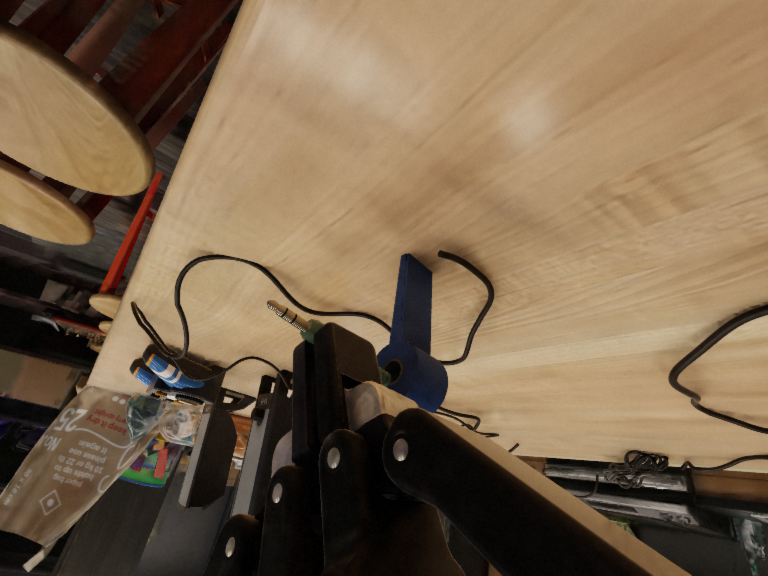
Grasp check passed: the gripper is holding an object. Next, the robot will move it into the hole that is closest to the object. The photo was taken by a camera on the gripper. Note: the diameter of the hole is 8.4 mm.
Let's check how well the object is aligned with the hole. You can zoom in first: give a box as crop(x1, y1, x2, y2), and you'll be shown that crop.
crop(340, 350, 440, 450)
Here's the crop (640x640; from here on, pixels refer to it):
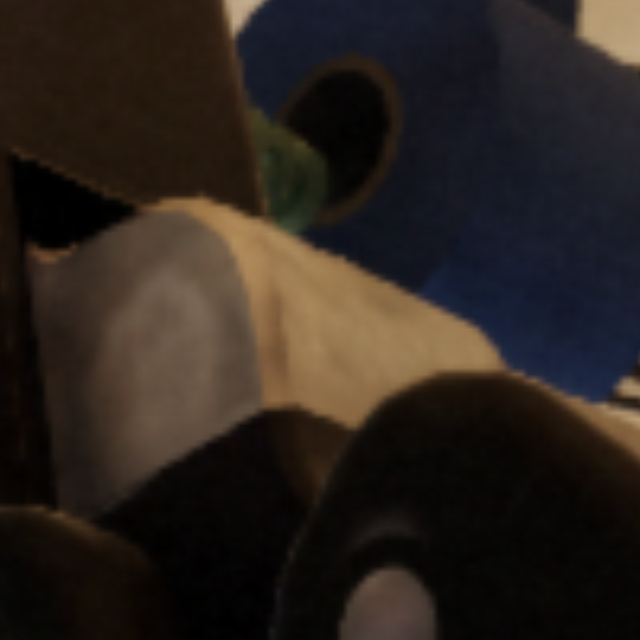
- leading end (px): (293, 197)
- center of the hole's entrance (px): (332, 139)
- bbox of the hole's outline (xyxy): [277, 69, 388, 210]
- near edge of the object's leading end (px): (320, 211)
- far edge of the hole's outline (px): (287, 117)
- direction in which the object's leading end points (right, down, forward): [0.69, 0.57, 0.45]
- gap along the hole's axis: 2.4 mm
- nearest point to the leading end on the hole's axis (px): (304, 125)
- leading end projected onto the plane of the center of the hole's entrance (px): (320, 211)

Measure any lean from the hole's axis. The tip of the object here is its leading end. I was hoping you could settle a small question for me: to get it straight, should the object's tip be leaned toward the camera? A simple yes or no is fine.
No

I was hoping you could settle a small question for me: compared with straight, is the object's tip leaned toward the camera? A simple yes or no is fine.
Yes

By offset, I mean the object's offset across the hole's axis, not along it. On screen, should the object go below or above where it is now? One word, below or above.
above

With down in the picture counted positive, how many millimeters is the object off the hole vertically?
3.9 mm

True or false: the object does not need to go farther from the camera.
False

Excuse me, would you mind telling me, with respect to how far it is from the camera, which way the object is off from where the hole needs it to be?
Too near the camera
